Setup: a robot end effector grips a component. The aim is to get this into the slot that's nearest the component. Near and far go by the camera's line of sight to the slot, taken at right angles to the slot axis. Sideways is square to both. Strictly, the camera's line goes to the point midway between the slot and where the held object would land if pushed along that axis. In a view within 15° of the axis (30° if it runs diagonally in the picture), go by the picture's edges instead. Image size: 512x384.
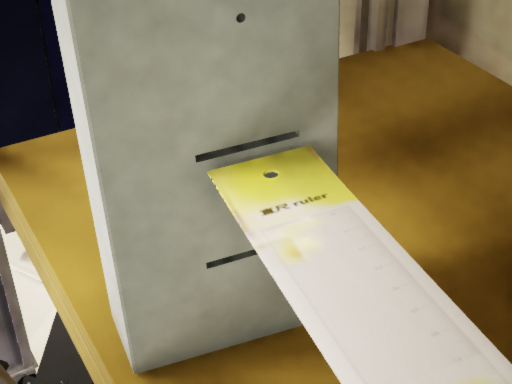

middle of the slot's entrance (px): [248, 145]
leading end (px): [259, 159]
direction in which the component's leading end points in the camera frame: [-0.34, -0.46, 0.82]

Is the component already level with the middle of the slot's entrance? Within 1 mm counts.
no
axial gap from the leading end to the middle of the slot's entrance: 6 mm
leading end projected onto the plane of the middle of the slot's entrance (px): [252, 150]
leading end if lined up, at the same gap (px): [254, 154]

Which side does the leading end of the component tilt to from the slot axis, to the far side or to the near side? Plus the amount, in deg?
4° to the far side

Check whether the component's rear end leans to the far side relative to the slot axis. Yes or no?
no

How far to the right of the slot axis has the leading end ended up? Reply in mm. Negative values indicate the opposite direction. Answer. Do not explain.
0

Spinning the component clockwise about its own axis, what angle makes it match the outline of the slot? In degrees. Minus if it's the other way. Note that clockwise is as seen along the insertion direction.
1

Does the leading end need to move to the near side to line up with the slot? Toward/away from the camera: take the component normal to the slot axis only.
yes
